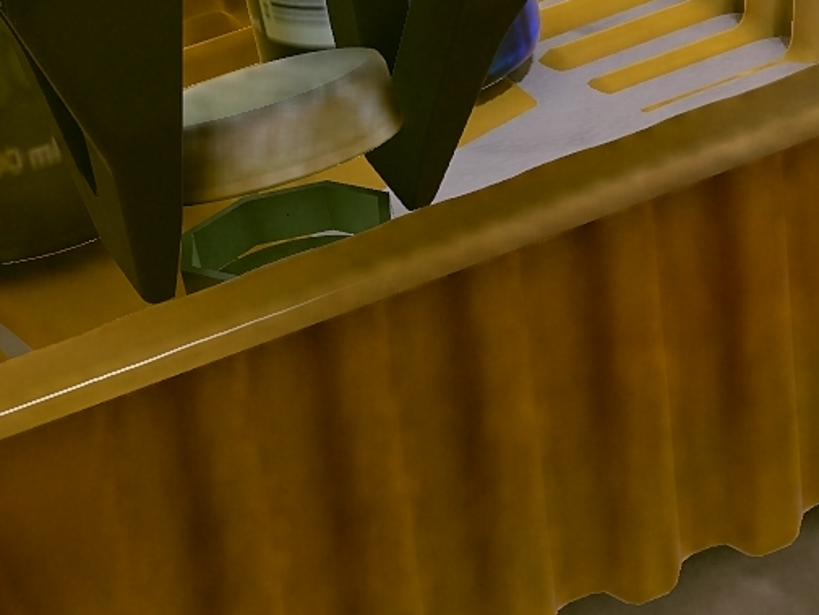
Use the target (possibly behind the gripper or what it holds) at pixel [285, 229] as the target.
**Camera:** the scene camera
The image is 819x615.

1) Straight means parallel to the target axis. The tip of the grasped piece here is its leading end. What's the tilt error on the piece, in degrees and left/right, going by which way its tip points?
3° right
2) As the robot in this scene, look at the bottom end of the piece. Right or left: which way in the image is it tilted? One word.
right
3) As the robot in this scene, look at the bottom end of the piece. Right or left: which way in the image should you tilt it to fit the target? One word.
left
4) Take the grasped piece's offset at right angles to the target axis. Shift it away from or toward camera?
Away
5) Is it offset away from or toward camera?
Toward
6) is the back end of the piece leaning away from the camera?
yes
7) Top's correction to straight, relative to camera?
11° toward the camera.
